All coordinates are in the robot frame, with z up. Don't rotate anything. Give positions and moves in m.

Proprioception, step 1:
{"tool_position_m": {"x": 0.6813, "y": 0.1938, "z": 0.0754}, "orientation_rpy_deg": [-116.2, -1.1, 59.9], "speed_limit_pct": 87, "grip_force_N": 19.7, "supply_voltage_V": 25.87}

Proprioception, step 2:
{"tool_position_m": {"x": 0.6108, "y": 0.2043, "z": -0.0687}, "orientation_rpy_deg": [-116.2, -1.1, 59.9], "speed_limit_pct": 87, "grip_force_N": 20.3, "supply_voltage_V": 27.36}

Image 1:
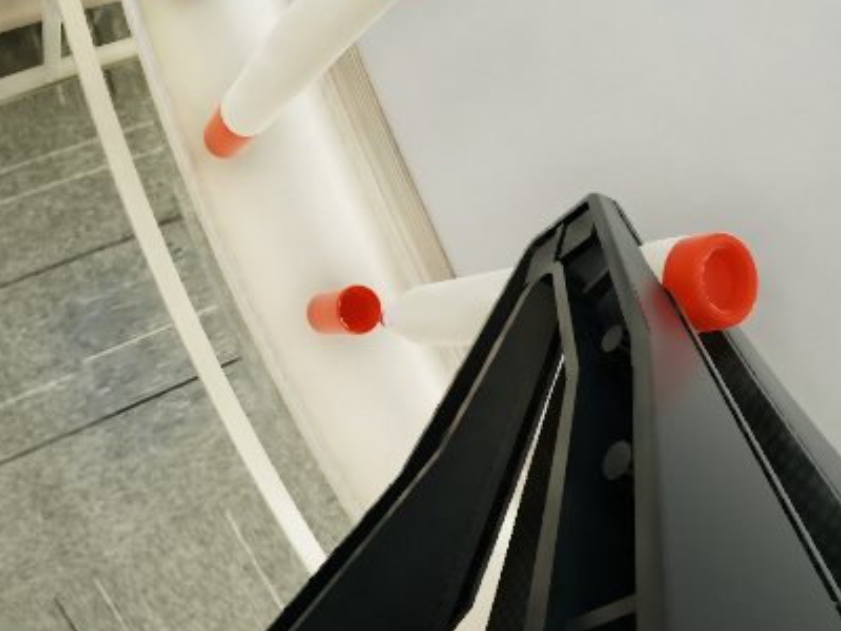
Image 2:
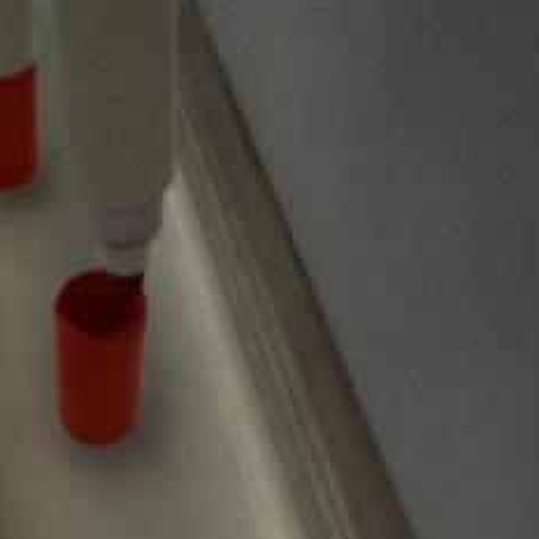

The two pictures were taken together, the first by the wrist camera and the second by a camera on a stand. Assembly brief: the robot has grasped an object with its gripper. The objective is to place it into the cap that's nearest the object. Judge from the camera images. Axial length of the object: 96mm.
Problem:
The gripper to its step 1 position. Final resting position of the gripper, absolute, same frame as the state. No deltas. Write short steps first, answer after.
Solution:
Now at {"x": 0.6108, "y": 0.2043, "z": -0.0687}
Move by {"x": 0.0705, "y": -0.0105, "z": 0.1441}
x: 0.6108 + 0.0705 = 0.6813
y: 0.2043 - 0.0105 = 0.1938
z: -0.0687 + 0.1441 = 0.0754
=> {"x": 0.6813, "y": 0.1938, "z": 0.0754}
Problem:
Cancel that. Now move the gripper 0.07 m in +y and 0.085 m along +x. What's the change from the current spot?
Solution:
{"x": 0.0850, "y": 0.0700, "z": 0.0000}
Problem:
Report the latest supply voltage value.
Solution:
27.36 V
